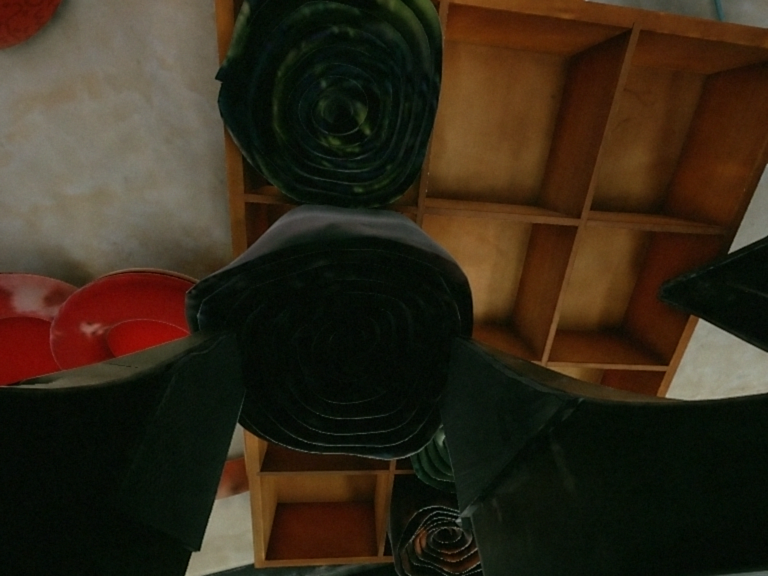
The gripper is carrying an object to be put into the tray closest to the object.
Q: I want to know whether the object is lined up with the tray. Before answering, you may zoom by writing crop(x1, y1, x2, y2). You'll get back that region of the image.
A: crop(160, 90, 570, 500)
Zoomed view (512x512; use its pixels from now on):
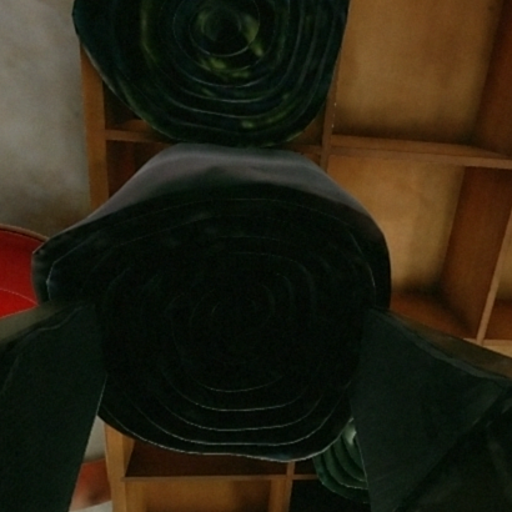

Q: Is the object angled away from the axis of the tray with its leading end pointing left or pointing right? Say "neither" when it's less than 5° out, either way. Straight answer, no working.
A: neither

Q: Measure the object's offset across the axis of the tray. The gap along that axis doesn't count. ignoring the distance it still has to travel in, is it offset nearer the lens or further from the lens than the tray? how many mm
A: nearer the lens, 1.8 mm

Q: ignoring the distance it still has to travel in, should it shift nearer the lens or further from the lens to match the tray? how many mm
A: further from the lens, 1.8 mm

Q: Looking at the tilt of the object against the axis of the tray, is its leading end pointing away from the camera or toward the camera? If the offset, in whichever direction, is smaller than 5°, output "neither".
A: neither

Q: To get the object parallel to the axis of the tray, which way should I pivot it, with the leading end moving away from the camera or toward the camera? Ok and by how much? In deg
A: Toward, 1°

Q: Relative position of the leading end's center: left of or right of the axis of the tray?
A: Right

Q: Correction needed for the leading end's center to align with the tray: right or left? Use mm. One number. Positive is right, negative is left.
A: -7.9

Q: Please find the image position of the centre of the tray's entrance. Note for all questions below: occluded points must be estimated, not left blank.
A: (213, 246)

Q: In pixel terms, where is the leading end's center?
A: (233, 246)

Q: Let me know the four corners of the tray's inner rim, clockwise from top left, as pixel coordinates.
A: (105, 138), (323, 154), (301, 334), (115, 329)

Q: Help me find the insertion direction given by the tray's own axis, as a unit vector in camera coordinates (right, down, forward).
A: [-0.08, -0.35, 0.93]

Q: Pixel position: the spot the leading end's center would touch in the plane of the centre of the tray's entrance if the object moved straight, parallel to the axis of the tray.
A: (233, 244)

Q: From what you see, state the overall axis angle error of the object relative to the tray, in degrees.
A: 1°
